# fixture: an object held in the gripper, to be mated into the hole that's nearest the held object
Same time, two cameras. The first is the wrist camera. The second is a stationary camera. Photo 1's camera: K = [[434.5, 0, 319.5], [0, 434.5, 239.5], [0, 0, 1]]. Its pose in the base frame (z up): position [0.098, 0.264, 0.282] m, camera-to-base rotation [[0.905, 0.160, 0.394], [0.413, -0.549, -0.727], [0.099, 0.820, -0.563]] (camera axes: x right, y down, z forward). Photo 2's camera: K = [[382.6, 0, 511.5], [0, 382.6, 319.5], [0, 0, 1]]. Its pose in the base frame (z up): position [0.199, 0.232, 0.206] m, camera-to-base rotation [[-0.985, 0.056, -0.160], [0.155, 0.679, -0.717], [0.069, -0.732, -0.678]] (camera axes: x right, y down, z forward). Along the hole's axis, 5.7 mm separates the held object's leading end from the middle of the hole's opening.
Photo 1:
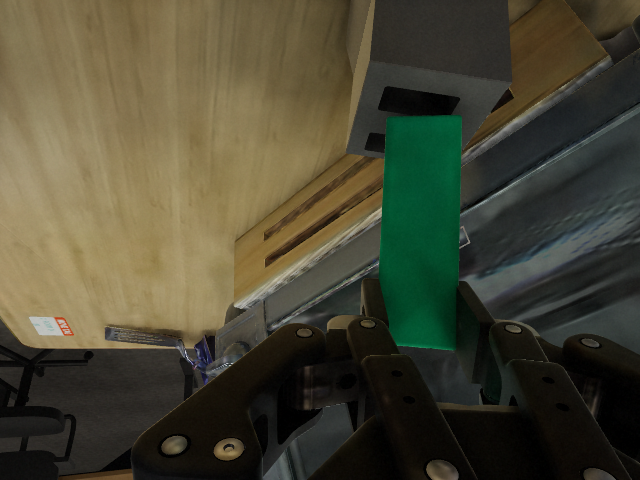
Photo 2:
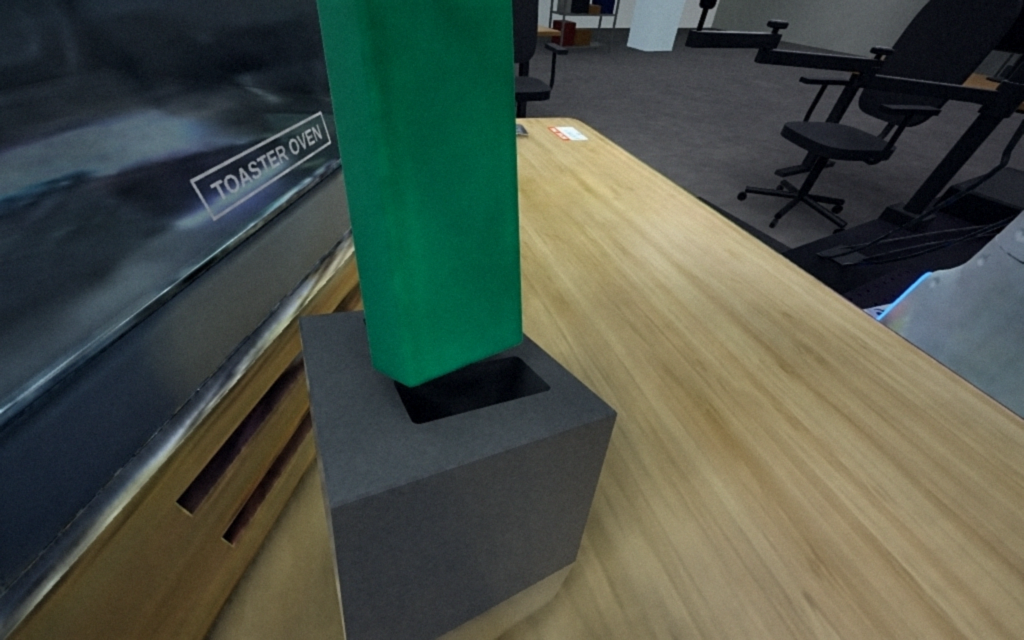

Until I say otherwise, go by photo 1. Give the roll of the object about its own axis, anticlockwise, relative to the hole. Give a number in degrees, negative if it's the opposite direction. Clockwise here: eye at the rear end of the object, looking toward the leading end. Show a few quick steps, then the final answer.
Across its leading end, its midline runs from [387, 122] to [460, 121]
Matched to the hole, that would run from [388, 118] to [458, 125]
So it's rolled about 16° anticlockwise
Answer: 16
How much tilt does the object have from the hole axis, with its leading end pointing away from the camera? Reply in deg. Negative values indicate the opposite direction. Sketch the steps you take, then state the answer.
If it were straight, the object would be seen about 53° from end-on
It's seen about 65° from end-on
Its rear end leans 65 - 53 = 12° further from the camera, so its leading end points nearer to the camera
Answer: -12
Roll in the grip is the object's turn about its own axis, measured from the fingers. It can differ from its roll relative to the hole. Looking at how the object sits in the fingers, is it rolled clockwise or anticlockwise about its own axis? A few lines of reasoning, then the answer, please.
Across its leading end, its midline runs from [387, 122] to [460, 121]
Square in the fingers, that would run from [387, 120] to [459, 124]
So it's rolled about 11° anticlockwise
Answer: Anticlockwise
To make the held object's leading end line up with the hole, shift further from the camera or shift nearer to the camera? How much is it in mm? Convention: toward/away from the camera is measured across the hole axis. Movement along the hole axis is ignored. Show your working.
Photo 1: leading end at [423, 122], hole at [417, 103]
Photo 2: leading end at [453, 356], hole at [474, 384]
Let g be the gap along the axis, d the offset away from photo 1's camera, and s the offset to the right in photo 1
s ≈ 2.5 mm
In photo 1 it looks 7.2 mm out along the axis: 0.78 g + 0.63 d - 0.01 s = 7.2
In photo 2 it looks -4.8 mm across the axis (right is positive): -0.69 d - 0.72 s = -4.8
Solving: g = 5.8 mm, d = 4.3 mm
Answer: Nearer, 4.3 mm
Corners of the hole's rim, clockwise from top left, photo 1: [385, 85], [461, 97], [447, 120], [377, 109]
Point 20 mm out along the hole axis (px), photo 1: [416, 145]
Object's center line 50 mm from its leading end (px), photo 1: [419, 241]
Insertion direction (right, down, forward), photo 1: [0.11, -0.93, 0.36]
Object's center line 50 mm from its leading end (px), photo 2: [429, 84]
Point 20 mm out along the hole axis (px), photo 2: [481, 297]
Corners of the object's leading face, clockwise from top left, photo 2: [370, 370], [483, 332], [525, 344], [410, 391]
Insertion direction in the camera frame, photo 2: [-0.11, 0.90, 0.42]
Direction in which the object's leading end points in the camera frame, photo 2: [0.04, 0.96, 0.28]
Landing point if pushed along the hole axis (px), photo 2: [452, 379]
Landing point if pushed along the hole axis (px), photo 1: [423, 110]
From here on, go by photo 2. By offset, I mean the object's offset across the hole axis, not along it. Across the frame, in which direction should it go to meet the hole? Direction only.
right
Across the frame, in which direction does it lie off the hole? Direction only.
left
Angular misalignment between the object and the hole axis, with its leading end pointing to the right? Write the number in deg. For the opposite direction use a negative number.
8
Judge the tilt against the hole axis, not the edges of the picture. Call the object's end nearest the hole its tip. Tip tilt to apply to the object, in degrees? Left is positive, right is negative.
+8°
